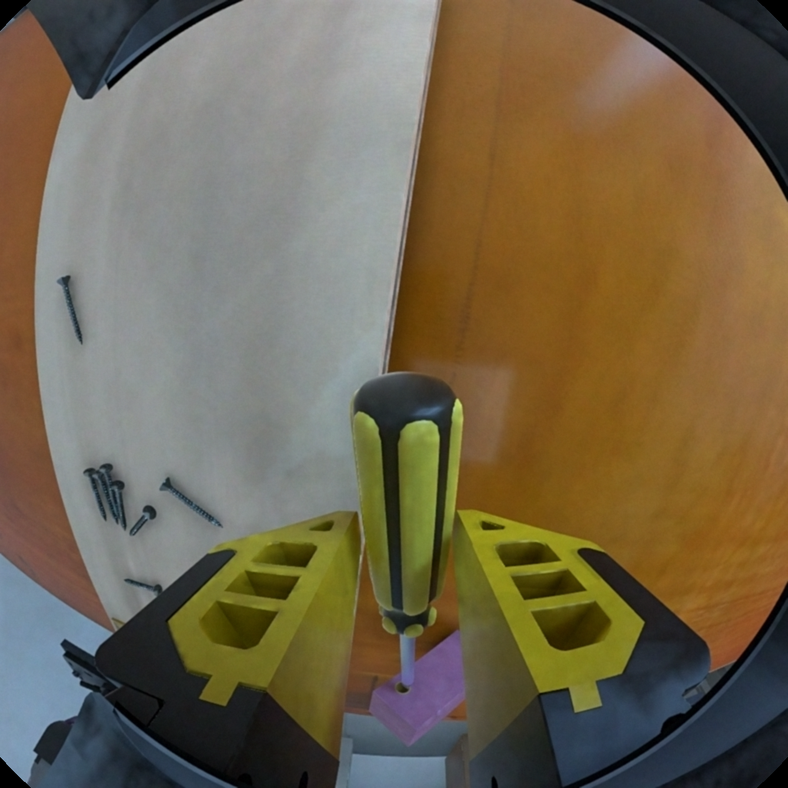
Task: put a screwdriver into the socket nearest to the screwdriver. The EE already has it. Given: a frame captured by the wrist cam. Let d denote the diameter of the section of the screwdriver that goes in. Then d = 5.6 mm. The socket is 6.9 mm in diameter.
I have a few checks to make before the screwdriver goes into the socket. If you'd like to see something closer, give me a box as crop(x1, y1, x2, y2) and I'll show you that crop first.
crop(340, 630, 440, 730)
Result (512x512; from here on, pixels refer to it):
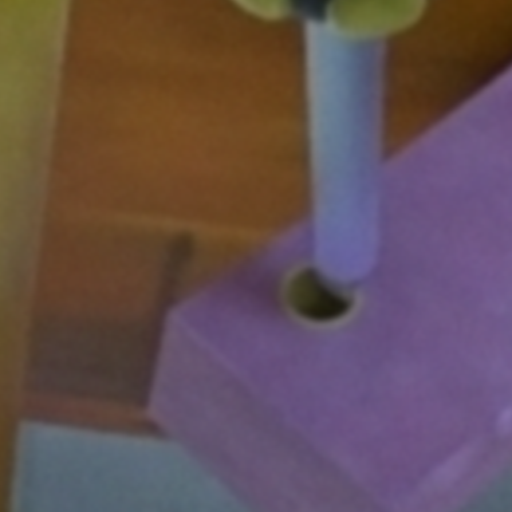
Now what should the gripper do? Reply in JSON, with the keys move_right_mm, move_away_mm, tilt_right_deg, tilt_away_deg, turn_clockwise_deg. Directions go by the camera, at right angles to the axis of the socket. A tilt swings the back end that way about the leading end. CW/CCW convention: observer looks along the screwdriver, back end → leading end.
{"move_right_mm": -2.4, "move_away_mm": 1.4, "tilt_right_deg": 5, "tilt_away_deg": 13, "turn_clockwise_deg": 0}
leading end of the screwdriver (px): [345, 295]
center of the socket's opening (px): [320, 294]
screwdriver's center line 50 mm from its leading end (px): [345, 111]
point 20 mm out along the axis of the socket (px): [350, 199]
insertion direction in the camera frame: [-0.12, 0.96, 0.27]
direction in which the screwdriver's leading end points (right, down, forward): [0.03, 0.89, 0.45]
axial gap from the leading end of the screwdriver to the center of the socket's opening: 3.6 mm
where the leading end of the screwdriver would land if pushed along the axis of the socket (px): [340, 310]
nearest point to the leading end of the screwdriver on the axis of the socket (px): [325, 278]
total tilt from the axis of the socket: 14 deg
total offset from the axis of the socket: 2.8 mm
